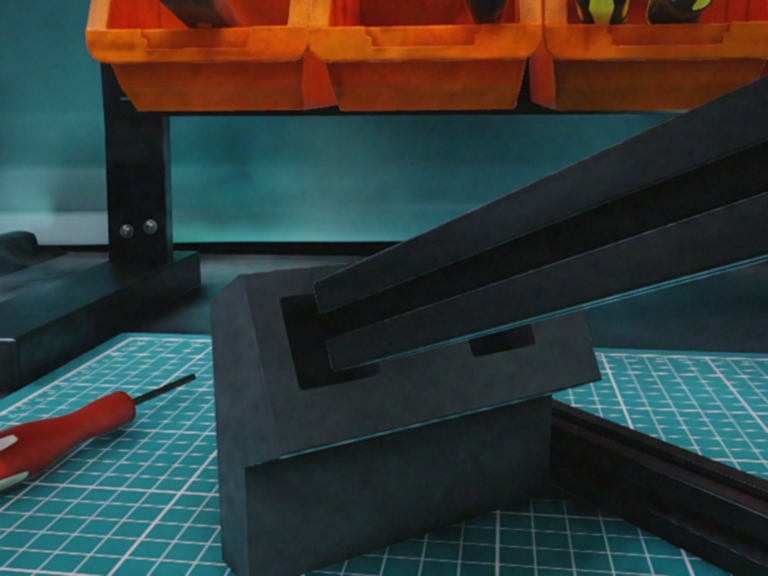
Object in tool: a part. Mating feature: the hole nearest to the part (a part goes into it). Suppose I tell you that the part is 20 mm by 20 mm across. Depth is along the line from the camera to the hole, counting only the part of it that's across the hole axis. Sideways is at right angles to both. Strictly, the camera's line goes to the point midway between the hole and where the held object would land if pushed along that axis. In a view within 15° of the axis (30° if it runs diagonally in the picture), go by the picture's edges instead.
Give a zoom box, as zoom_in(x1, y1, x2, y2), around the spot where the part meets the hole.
zoom_in(210, 146, 640, 576)
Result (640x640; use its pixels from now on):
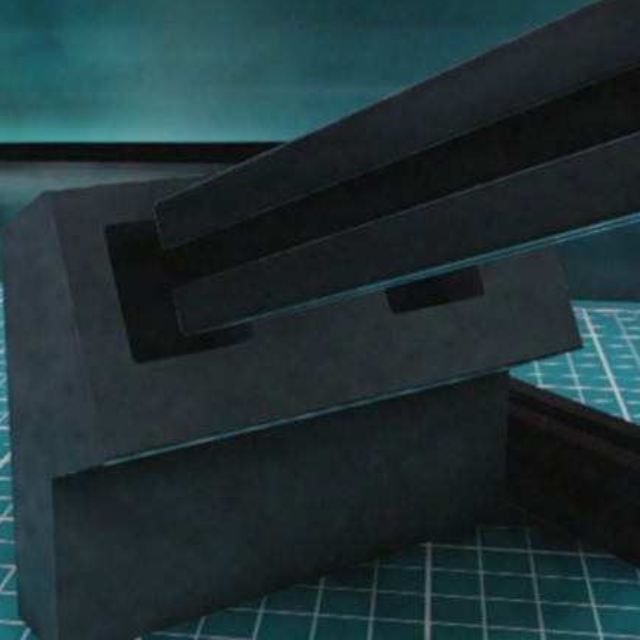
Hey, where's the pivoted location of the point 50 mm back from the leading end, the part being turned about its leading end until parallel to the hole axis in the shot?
(423, 150)
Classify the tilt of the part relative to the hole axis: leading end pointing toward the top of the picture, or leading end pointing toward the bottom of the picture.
up
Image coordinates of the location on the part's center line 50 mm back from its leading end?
(452, 178)
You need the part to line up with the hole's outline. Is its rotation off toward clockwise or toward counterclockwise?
It's off toward counterclockwise.
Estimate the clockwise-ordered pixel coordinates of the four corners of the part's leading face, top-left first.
(152, 202), (261, 186), (291, 312), (182, 336)
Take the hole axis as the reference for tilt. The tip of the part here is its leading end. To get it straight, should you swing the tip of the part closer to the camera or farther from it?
farther
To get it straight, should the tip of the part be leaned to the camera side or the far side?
Lean it 2° to the far side.
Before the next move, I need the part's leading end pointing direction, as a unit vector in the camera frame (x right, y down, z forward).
[-0.56, 0.22, 0.80]
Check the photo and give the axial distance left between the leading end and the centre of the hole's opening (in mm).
15.1 mm
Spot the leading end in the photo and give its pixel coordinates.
(223, 259)
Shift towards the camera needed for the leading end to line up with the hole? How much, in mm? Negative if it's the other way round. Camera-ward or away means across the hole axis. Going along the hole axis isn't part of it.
0.0
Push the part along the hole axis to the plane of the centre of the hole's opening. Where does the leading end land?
(179, 282)
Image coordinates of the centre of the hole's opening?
(180, 284)
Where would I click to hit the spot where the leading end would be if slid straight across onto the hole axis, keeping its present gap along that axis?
(224, 260)
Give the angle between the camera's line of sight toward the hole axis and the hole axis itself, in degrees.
29°
